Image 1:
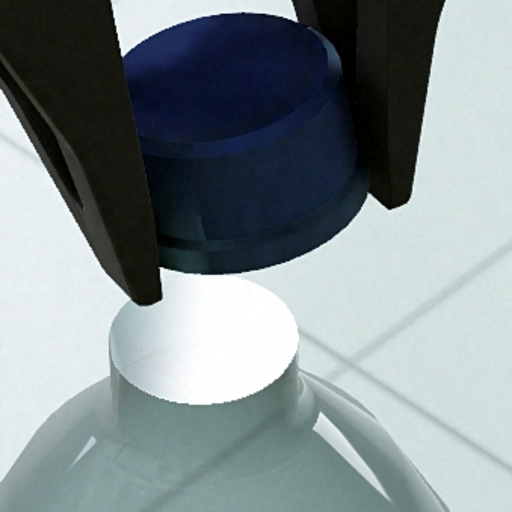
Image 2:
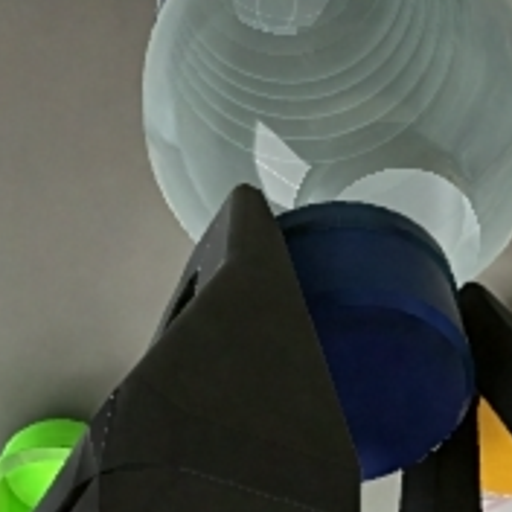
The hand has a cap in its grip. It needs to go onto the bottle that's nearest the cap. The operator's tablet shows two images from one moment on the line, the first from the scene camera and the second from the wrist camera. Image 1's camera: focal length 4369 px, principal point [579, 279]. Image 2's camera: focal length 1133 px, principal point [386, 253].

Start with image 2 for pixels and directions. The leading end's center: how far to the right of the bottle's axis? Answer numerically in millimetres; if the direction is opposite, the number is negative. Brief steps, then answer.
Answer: Leading end at [333, 306], bottle at [398, 246]
Gap along the axis ≈ 16.6 mm
Pushed straight on, it lands at [323, 260]
Its miss has a component of 76.2 px left
Scale that way ≈ 6.39 px/mm
Offset = 76.2 / 6.39 = 11.9 mm
So: -11.9

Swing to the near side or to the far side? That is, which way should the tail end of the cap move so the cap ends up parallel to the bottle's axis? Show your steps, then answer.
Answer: If it were straight, the cap would be seen about 27° from end-on
It's seen about 37° from end-on
Its tail end leans 37 - 27 = 10° to the far side, so its leading end points to the near side
So: near side
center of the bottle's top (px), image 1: [203, 338]
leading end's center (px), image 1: [242, 196]
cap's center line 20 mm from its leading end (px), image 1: [216, 76]
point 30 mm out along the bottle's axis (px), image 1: [197, 174]
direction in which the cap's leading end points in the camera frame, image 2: [-0.14, -0.56, 0.82]
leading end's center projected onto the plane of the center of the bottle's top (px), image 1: [244, 285]

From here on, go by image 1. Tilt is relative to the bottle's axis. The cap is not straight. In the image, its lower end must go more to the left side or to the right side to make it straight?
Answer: left

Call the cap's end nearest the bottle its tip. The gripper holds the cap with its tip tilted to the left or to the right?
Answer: The tip is tilted to the right.
